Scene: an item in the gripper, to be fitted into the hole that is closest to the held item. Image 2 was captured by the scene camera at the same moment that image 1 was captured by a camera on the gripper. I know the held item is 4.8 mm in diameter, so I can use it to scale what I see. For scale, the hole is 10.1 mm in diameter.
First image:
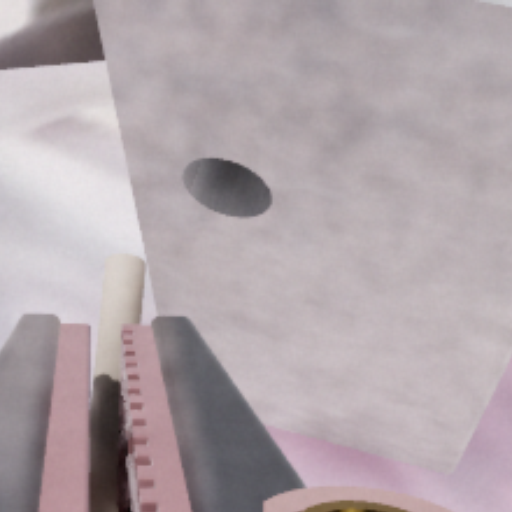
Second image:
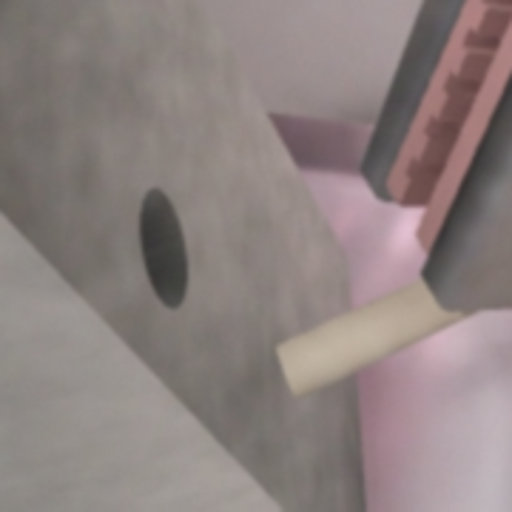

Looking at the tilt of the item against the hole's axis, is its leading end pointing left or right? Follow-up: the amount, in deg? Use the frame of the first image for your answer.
left, 14 degrees

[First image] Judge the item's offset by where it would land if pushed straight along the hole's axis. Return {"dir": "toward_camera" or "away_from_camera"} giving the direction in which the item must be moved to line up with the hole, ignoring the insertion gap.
{"dir": "toward_camera"}

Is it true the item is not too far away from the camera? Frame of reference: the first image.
No

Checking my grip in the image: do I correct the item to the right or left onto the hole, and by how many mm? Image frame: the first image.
Right, 7.6 mm

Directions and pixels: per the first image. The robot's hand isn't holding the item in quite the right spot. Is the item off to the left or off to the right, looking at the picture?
It's off to the left.
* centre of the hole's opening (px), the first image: (226, 188)
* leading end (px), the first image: (125, 263)
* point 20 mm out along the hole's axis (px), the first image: (167, 351)
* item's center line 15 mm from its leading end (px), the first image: (113, 386)
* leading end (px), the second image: (287, 373)
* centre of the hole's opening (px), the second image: (164, 247)
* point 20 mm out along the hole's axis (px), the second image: (404, 185)
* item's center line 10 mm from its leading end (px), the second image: (402, 318)
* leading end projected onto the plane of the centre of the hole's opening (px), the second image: (194, 399)
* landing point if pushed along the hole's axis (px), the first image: (146, 208)
